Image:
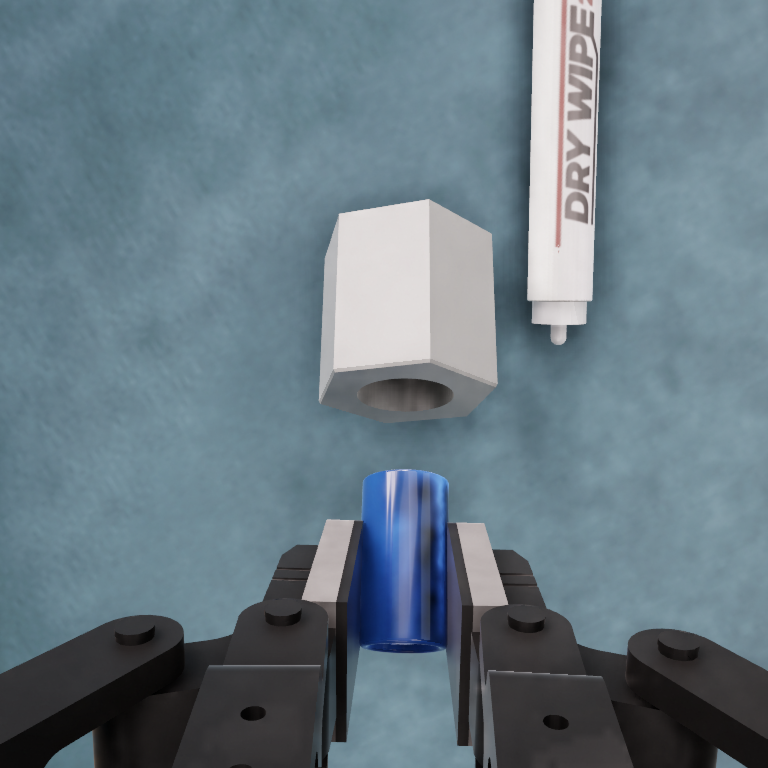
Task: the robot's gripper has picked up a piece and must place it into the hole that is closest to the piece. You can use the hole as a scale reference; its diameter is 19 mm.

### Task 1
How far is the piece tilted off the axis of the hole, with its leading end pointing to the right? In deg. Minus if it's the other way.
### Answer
1
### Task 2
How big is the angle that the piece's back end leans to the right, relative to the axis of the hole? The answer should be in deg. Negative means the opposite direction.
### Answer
-1
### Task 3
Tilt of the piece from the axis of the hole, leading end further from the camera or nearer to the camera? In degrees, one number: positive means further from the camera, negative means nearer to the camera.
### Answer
4
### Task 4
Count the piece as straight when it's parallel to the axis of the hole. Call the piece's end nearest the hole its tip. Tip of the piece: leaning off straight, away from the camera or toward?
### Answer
Away
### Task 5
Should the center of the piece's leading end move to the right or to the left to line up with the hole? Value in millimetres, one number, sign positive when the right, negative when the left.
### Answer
-0.1
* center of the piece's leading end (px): (405, 482)
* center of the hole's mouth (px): (405, 395)
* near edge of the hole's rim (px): (405, 378)
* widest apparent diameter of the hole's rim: 97 px
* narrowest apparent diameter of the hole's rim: 33 px
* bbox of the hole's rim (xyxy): [357, 378, 453, 411]
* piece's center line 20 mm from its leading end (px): (404, 589)
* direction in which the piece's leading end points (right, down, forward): [0.02, -0.91, 0.41]
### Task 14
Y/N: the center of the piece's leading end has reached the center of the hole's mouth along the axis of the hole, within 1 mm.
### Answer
no
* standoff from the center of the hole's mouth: 17.2 mm
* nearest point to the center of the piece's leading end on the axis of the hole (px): (405, 481)
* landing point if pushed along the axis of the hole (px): (405, 396)
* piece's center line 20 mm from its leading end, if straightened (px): (405, 590)
